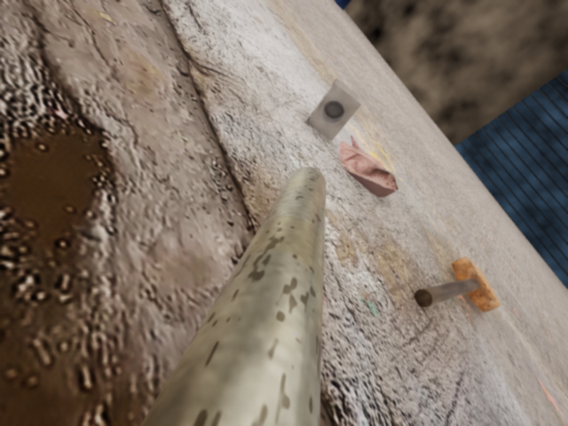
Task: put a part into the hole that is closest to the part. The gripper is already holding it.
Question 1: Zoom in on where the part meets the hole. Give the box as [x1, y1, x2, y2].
[190, 30, 420, 260]
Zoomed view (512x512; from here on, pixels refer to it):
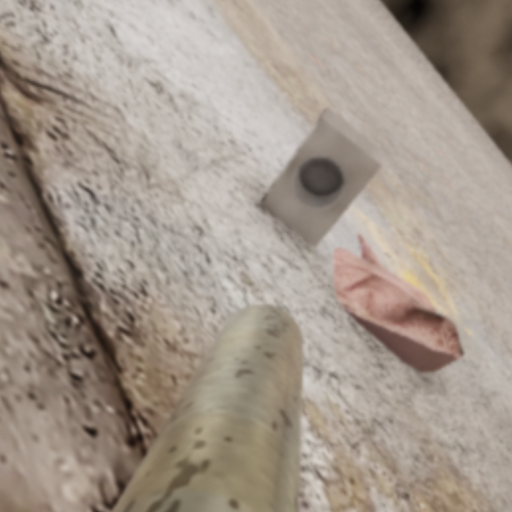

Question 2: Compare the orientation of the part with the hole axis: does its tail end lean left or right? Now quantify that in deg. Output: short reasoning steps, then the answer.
Leading end at x=260, y=345
50 mm back along its center line: x=251, y=379
If it were straight, that would be at x=237, y=412
The difference has a component of 11.7 px right
At about 2.93 px/mm, that's 11.7 / 2.93 = 4.0 mm
Its tail end leans asin(4.0 / 50) = 5° that way, so its leading end points left
Final answer: right, 5 deg

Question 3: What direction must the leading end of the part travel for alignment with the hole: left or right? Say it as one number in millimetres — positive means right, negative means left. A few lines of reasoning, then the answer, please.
Leading end at x=260, y=345, hole at x=318, y=183
Gap along the axis ≈ 257.4 mm
Pushed straight in, it lands at x=318, y=182
Its miss has a component of 0.0 px right
Scale that way ≈ 1.41 px/mm
Offset = 0.0 / 1.41 = 0.0 mm
Final answer: 0.0

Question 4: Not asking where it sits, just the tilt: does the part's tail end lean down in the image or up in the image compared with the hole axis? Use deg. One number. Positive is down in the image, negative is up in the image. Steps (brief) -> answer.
Leading end at x=260, y=345
50 mm back along its center line: x=251, y=379
If it were straight, that would be at x=237, y=412
The difference has a component of 31.7 px up in the image
At about 2.51 px/mm, that's 31.7 / 2.51 = 12.6 mm
Its tail end leans asin(12.6 / 50) = 15° that way, so its leading end points down in the image
Final answer: -15

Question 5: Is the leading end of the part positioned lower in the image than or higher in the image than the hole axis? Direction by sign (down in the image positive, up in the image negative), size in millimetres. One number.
-0.6

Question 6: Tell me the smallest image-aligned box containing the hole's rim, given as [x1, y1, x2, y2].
[294, 157, 343, 207]

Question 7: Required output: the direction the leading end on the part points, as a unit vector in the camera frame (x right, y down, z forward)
[0.14, -0.31, 0.94]
